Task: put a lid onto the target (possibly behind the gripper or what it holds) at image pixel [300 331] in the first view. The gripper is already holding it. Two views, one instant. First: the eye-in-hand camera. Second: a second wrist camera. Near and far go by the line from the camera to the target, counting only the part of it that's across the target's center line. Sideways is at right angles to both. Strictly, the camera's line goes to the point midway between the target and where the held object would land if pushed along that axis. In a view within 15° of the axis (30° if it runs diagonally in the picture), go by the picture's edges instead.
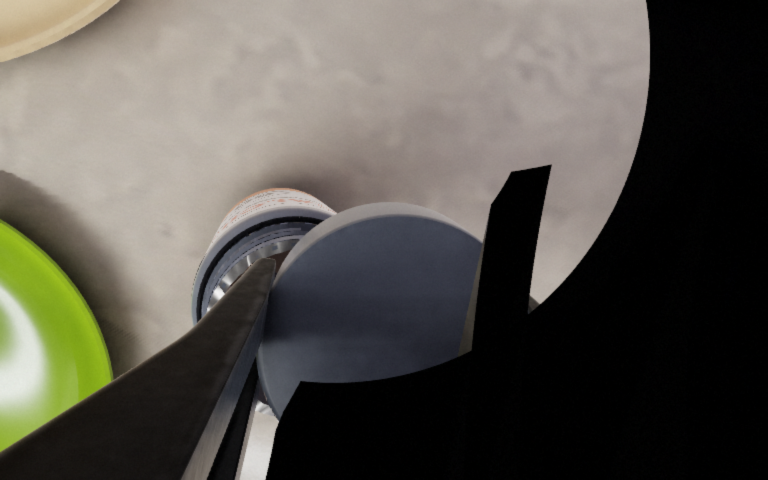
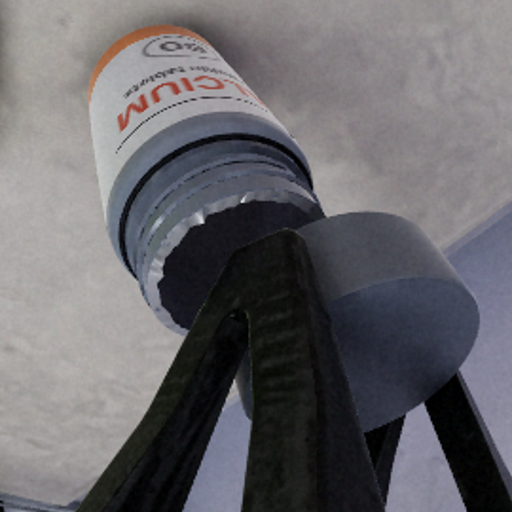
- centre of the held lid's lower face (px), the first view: (387, 320)
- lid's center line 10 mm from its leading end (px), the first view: (392, 337)
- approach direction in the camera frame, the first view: [-0.22, -0.15, 0.96]
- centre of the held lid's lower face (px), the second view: (336, 309)
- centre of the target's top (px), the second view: (244, 275)
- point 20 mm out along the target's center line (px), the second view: (283, 349)
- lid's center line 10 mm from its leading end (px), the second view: (354, 343)
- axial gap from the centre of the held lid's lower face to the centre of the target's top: 10.4 mm
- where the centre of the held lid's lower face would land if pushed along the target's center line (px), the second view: (315, 276)
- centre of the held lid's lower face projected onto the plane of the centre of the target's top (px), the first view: (377, 307)
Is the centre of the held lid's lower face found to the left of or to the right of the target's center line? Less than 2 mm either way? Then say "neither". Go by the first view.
right
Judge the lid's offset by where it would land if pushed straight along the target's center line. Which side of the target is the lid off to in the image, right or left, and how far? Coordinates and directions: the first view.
Right, 17.4 mm
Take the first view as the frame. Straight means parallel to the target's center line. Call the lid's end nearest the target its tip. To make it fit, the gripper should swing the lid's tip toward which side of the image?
Left
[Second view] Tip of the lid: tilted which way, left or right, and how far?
5° to the right
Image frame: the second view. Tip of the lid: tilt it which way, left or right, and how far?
5° to the left
